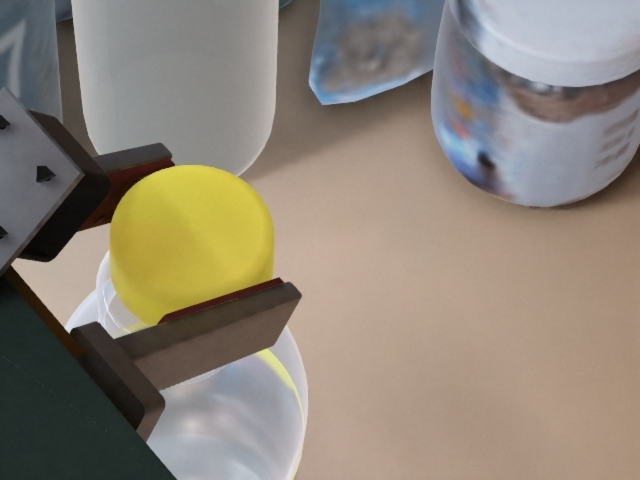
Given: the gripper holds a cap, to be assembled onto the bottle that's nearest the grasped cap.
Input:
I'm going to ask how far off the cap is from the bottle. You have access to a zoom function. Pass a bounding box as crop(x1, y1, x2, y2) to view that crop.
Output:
crop(50, 60, 430, 440)
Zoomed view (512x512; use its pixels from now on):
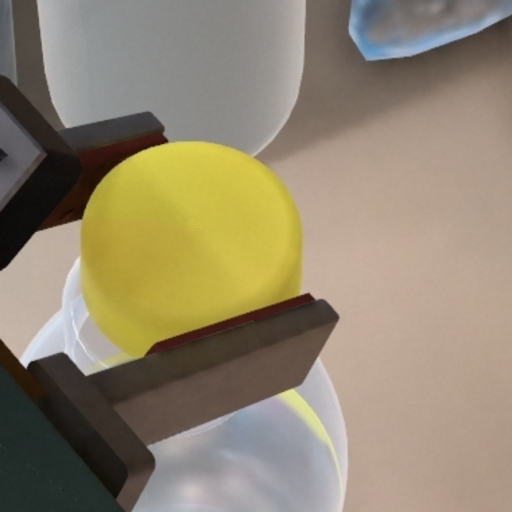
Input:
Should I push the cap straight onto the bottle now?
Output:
No. Move the cap 5.3 mm left and 3.4 mm closer to the camera. Then push it straight on.
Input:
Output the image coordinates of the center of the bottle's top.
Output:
(162, 302)
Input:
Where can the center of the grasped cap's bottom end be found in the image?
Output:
(191, 277)
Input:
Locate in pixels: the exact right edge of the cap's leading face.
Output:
(301, 274)
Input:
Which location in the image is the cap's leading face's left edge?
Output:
(80, 280)
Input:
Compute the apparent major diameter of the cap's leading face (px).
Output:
221
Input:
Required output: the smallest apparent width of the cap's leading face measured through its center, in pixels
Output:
188
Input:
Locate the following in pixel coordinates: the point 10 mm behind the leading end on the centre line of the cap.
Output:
(191, 248)
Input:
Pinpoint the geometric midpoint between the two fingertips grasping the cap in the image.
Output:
(222, 246)
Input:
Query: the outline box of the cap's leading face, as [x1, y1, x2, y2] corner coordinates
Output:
[80, 185, 300, 372]
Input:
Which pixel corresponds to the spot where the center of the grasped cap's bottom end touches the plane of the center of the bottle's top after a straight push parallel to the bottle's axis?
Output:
(191, 285)
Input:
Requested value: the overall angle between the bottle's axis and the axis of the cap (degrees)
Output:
2
